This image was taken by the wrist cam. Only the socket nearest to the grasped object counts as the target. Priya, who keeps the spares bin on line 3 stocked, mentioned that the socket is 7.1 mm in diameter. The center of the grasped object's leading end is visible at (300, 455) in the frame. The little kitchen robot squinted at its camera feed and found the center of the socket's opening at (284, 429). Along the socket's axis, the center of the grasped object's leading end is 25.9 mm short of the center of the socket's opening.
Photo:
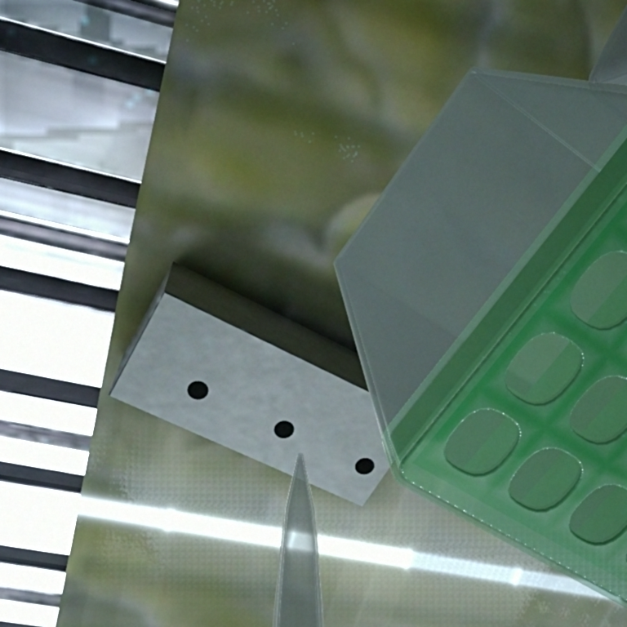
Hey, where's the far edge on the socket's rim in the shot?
(285, 438)
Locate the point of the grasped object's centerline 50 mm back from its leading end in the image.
(299, 543)
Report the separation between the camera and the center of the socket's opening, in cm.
25.5 cm
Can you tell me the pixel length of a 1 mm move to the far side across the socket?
2.5
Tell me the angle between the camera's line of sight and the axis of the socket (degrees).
31 degrees
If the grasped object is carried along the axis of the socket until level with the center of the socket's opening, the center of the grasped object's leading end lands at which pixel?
(295, 413)
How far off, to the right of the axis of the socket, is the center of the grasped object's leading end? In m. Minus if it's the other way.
0.0044
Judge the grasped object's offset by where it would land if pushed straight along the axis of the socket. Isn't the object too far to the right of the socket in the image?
Yes
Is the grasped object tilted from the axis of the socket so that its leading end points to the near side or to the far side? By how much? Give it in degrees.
Far side, 9 degrees
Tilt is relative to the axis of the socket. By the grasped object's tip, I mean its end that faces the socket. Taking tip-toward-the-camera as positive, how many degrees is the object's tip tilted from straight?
-9 degrees
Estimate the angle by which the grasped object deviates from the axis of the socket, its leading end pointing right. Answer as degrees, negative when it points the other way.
3
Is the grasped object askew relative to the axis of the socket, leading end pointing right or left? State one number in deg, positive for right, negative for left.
3
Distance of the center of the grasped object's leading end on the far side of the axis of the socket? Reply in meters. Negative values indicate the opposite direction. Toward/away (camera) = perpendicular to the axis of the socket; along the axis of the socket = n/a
-0.0057
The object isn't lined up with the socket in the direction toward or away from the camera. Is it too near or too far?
Too near
